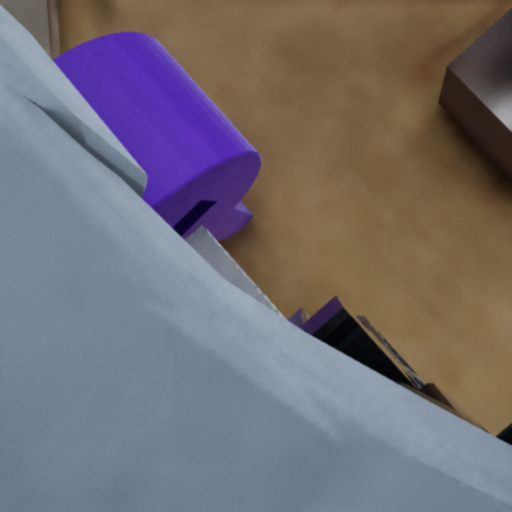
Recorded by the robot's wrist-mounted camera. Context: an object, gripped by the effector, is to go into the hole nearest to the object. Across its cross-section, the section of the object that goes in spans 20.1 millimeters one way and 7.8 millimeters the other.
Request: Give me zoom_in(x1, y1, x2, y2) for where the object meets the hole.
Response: zoom_in(70, 140, 280, 350)
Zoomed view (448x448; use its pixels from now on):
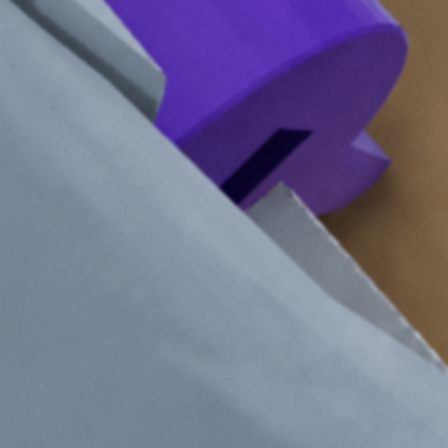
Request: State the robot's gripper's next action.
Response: Swing the object's tail end 3.8° away from the camera, pivoting on its leading end. Turn it 13.0° counterclockwise, as seen from its tail end. Move the object 3.5 mm right and 2.7 mm away from the camera. Then push it straight in.
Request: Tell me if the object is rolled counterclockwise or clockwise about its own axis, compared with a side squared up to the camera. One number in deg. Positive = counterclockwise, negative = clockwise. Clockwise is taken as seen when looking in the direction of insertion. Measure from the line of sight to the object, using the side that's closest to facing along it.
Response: 6.6
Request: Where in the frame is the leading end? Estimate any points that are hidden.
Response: (222, 237)
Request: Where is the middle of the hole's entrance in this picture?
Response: (227, 198)
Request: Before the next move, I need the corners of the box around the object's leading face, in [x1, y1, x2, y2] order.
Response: [151, 177, 290, 293]
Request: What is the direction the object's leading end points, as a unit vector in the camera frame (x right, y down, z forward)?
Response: [-0.65, -0.74, 0.18]
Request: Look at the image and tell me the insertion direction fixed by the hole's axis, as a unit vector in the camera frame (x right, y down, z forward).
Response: [-0.65, -0.75, 0.12]
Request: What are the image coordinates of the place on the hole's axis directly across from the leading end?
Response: (247, 222)
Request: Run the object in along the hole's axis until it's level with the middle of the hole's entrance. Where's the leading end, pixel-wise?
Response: (201, 212)
